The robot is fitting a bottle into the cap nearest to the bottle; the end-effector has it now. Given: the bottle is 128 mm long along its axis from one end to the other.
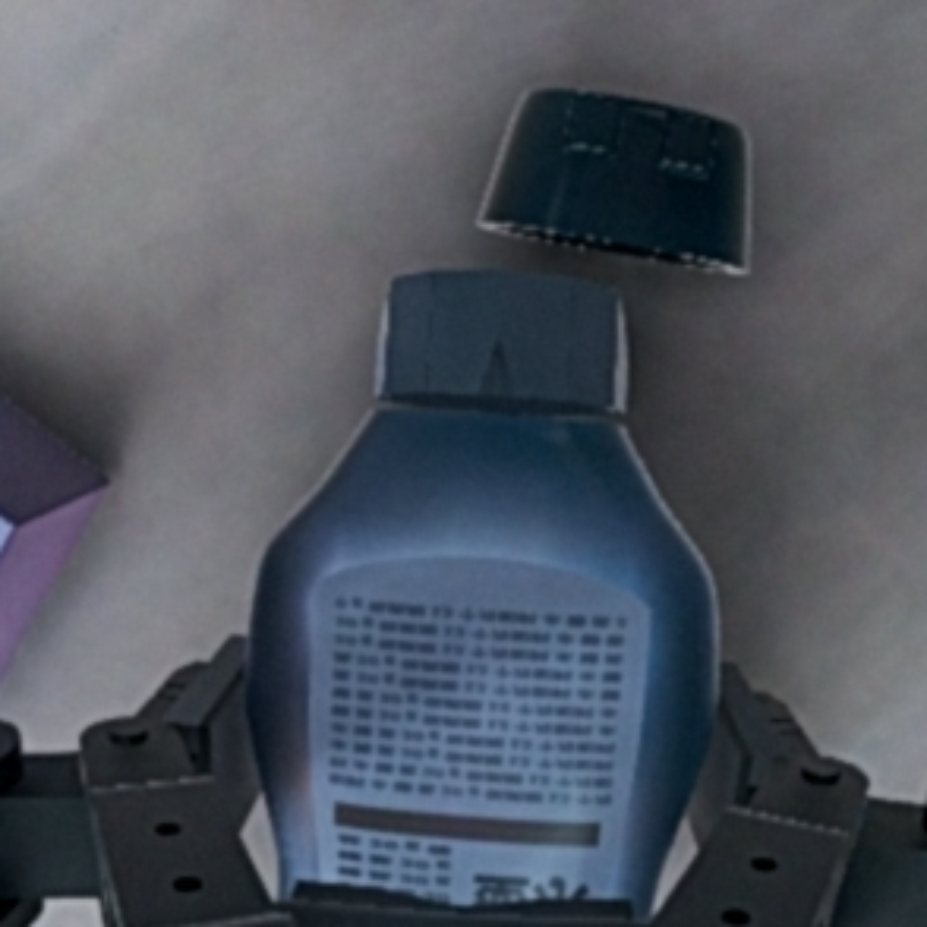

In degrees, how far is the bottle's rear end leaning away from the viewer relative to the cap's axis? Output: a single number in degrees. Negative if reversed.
-12
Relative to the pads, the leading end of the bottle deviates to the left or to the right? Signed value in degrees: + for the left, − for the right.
-1
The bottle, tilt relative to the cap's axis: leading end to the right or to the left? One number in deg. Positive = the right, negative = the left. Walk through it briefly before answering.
Leading end at x=505, y=294
50 mm back along its center line: x=483, y=645
If it were straight, that would be at x=449, y=623
The difference has a component of 39.4 px to the right
At about 6.83 px/mm, that's 39.4 / 6.83 = 5.8 mm
Its rear end leans asin(5.8 / 50) = 7° that way, so its leading end points to the left
So: -7
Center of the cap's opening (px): x=611, y=247
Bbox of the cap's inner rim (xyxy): [493, 226, 727, 270]
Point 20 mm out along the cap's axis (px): x=586, y=382
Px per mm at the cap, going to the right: 6.9
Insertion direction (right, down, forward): [0.17, -0.97, -0.16]
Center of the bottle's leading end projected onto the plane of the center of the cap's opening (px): x=516, y=230
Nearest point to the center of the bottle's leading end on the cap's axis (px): x=600, y=310
